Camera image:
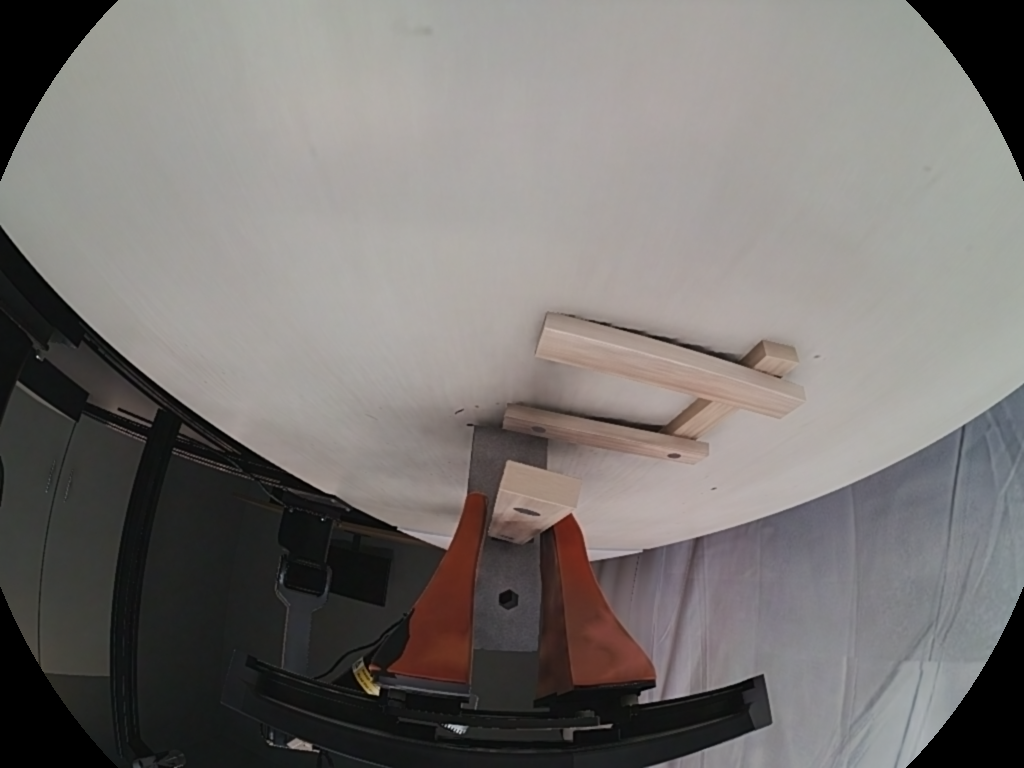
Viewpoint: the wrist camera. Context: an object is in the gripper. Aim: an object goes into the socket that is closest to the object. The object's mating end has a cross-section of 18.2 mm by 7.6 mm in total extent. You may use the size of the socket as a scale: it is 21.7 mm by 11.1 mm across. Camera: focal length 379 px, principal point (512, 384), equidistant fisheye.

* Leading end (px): (506, 533)
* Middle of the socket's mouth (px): (513, 531)
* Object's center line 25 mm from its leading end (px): (510, 527)
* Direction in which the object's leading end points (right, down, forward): [-0.08, 0.47, 0.88]
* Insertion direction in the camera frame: [-0.10, 0.46, 0.88]
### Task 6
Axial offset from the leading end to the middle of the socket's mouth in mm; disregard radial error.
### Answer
Unclear from nearly end-on: about 0 to 7 mm. A look from the side would help.
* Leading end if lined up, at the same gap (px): (514, 530)
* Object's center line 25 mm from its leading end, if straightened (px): (511, 528)
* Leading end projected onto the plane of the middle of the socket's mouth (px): (506, 533)
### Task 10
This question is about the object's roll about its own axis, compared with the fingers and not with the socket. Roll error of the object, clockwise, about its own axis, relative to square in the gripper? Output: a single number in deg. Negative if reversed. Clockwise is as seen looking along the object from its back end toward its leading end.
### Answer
11
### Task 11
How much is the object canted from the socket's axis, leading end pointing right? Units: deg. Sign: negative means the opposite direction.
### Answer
1
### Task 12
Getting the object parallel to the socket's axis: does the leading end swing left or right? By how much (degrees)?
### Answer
1 degree left
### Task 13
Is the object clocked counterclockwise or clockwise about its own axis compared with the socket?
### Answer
Clockwise
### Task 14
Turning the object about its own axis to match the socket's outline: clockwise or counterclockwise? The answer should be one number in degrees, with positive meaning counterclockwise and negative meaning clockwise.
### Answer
11
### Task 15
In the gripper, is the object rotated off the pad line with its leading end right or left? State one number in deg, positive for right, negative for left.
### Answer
0
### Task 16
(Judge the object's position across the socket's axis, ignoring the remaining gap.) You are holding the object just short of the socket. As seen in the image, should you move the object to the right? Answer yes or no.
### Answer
Yes
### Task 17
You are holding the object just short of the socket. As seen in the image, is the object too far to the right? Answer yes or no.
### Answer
No
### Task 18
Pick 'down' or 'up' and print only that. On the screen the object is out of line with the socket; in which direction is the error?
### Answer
down
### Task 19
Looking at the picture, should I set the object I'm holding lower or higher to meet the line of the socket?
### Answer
higher
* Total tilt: 1 degree
